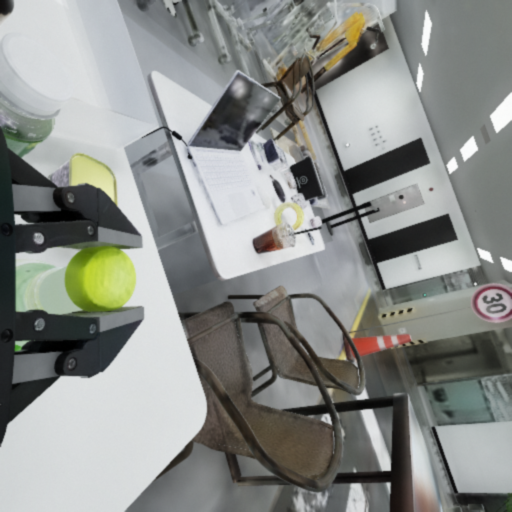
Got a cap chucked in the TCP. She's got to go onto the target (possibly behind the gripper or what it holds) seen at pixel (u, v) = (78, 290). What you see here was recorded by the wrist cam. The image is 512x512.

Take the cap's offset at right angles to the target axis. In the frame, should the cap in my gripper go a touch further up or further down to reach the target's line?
down

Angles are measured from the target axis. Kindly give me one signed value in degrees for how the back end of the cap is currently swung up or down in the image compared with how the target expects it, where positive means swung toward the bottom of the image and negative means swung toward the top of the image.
+13°

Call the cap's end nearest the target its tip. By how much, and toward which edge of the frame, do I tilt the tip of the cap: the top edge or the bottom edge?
13° toward the bottom edge
